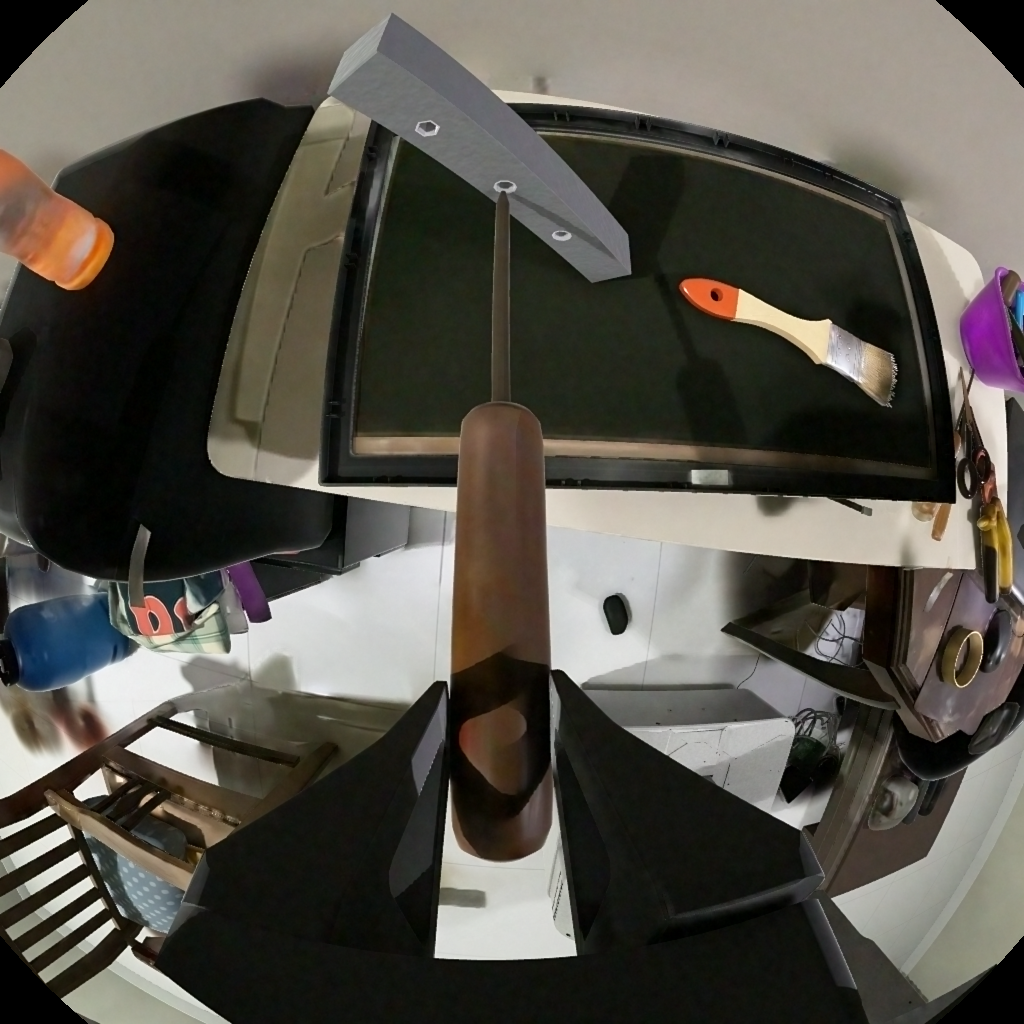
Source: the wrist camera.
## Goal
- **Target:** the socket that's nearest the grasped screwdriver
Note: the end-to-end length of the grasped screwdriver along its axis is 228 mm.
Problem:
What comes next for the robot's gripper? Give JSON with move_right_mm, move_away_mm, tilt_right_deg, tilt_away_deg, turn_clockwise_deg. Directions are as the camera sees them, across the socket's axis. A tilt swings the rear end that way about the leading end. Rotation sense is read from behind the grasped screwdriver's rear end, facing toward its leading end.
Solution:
{"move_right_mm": 0.7, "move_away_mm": -1.5, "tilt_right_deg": -1, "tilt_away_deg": 15, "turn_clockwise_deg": 0}
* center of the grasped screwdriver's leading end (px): (503, 192)
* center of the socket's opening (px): (505, 187)
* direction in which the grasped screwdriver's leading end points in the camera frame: [0.00, -0.97, 0.26]
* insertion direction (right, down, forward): [0.02, -1.00, 0.00]
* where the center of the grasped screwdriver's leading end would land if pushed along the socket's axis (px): (503, 189)
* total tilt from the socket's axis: 15.2°
